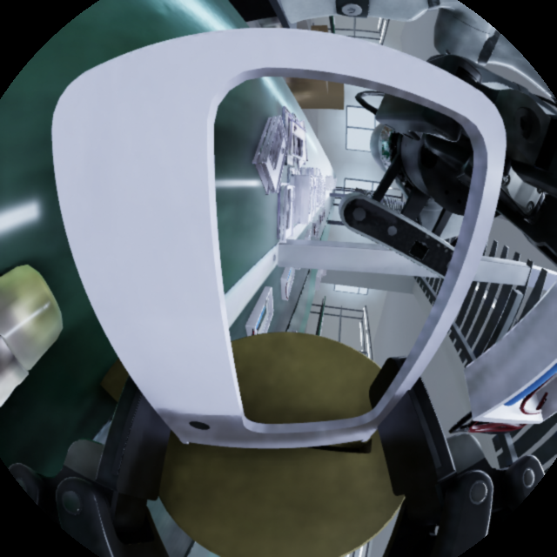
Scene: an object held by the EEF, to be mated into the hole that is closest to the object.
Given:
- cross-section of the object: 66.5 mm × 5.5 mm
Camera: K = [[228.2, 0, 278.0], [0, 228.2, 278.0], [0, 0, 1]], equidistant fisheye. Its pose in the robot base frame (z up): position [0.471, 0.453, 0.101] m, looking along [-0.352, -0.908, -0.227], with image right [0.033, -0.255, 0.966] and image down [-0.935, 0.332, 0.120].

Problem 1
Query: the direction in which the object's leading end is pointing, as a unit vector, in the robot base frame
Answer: [-0.99, -0.17, -0.04]
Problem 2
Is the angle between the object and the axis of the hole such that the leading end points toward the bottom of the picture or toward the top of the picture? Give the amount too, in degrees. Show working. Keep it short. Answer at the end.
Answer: Leading end at (275, 444)
50 mm back along its center line: (280, 359)
If it were straight, that would be at (262, 377)
The difference has a component of 18.2 px toward the top of the picture
At about 4.66 px/mm, that's 18.2 / 4.66 = 3.9 mm
Its rear end leans asin(3.9 / 50) = 4° that way, so its leading end points toward the bottom of the picture
So: down, 4 degrees
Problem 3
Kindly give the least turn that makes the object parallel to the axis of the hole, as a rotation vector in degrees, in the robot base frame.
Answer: [-1, 2, 5]
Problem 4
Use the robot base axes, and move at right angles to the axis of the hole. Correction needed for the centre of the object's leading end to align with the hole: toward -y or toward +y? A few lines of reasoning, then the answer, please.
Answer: Move to the right ≈ 2.2 mm, along [0.07, -0.25, 0.97]
Move toward the bottom of the picture ≈ -4.4 mm, along [-0.25, 0.93, 0.26]
y: 2.2 × -0.25 + -4.4 × 0.93 = -4.6 mm
So: -y
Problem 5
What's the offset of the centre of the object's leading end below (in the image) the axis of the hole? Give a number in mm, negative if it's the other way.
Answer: 4.4
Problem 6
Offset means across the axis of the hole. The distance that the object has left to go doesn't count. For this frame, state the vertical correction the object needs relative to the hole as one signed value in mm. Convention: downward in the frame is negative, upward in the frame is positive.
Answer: +4.4 mm
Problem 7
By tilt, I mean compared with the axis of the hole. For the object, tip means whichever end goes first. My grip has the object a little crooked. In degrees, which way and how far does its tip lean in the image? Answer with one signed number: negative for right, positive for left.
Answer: 3°
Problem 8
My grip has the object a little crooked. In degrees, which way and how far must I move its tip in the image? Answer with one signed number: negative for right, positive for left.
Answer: -3°
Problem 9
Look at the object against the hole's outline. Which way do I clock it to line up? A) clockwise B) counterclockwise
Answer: A
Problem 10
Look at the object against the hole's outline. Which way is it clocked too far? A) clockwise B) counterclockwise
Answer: B
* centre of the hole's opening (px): (281, 434)
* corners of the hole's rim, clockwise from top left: (203, 405), (371, 437), (370, 453), (197, 418)
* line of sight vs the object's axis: 18 degrees
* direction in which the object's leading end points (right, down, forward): [-0.03, 0.86, 0.51]
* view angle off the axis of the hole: 16 degrees
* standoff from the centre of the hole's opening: 2.5 mm
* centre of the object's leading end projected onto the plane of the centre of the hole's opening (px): (275, 445)
